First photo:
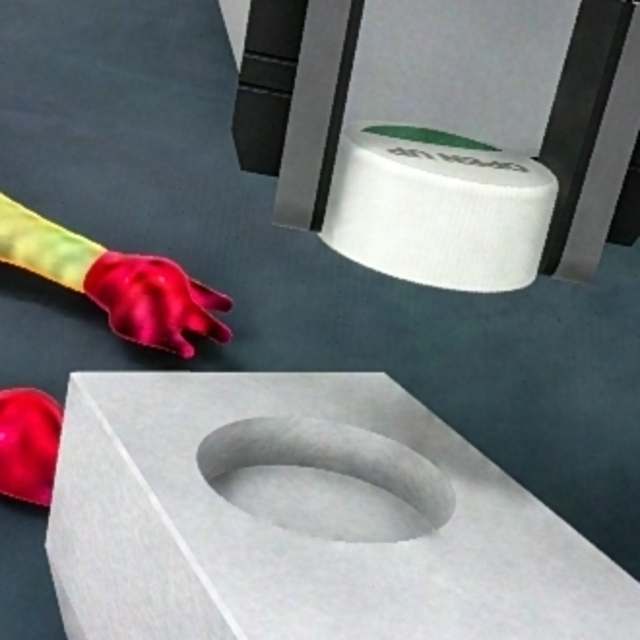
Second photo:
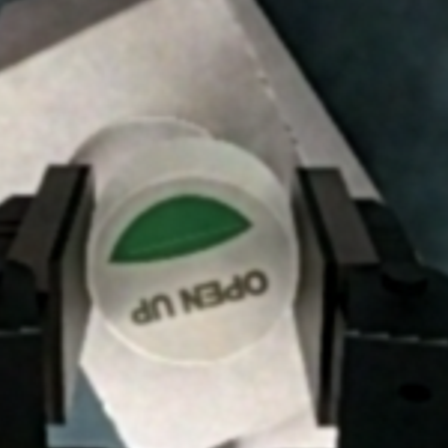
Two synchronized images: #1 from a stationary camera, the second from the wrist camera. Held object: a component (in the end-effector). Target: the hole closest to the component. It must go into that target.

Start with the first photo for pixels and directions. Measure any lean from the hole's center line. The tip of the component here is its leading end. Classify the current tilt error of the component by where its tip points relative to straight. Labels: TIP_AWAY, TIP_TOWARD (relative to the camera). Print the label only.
TIP_AWAY
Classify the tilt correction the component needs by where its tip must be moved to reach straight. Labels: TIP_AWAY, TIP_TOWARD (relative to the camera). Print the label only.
TIP_TOWARD
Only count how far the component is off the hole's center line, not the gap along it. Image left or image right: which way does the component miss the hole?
Image right
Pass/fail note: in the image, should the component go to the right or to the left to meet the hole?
To the left
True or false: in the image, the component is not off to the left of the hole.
True
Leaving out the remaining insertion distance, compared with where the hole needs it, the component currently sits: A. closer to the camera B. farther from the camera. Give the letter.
B
